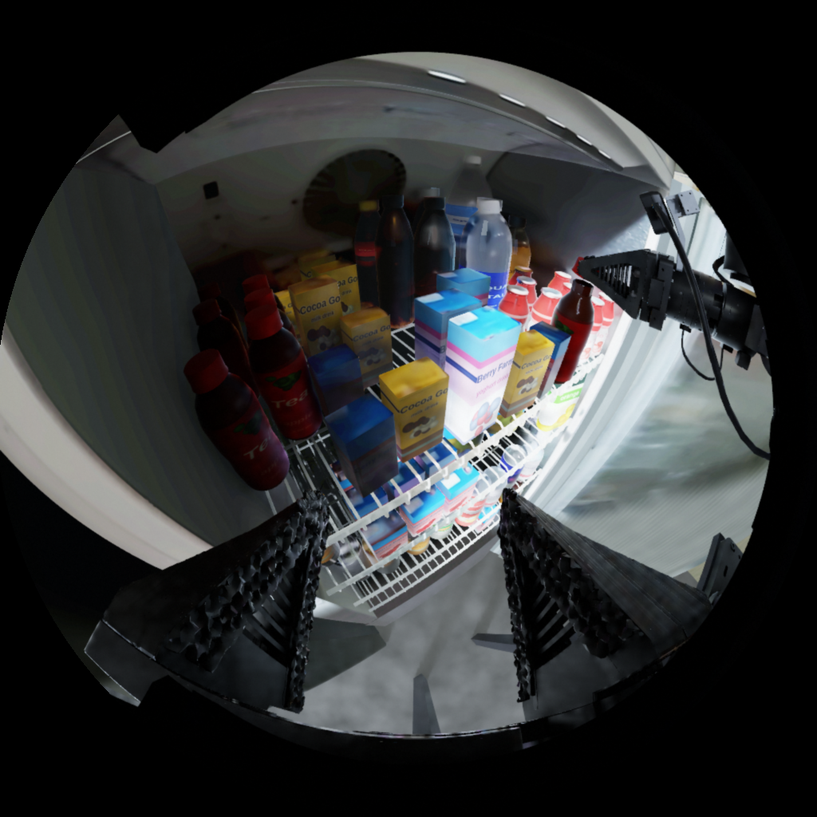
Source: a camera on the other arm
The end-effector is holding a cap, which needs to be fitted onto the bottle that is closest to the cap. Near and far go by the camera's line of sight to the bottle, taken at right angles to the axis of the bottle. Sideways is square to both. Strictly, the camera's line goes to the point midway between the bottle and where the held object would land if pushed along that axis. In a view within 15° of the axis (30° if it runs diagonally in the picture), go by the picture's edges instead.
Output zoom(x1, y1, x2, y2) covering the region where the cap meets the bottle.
zoom(540, 210, 640, 310)
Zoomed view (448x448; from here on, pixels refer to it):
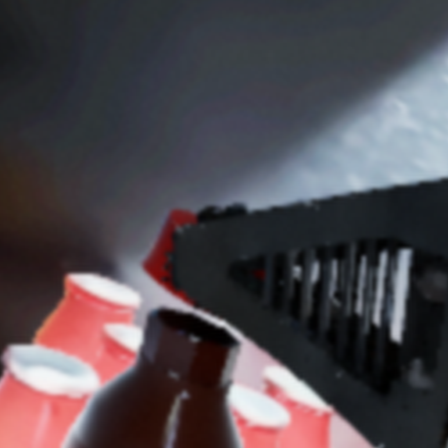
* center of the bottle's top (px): (194, 326)
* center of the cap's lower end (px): (195, 290)
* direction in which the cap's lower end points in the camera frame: [-0.11, 0.59, 0.80]
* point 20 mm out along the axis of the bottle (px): (214, 253)
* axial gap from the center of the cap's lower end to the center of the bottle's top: 8.2 mm
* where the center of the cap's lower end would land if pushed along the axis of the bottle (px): (187, 319)
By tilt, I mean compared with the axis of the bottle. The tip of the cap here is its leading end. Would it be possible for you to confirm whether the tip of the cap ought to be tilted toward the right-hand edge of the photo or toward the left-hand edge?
It ought to be tilted toward the right-hand edge.
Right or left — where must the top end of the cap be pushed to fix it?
It must be pushed to the left.
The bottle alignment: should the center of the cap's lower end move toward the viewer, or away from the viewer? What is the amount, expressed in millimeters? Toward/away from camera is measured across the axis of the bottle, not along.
Can't tell exactly from this view: probably between 9.0 mm toward and 6.0 mm away. I'd look again from closer, or from another side.
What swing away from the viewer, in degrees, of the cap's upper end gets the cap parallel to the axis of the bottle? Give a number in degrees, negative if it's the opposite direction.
2
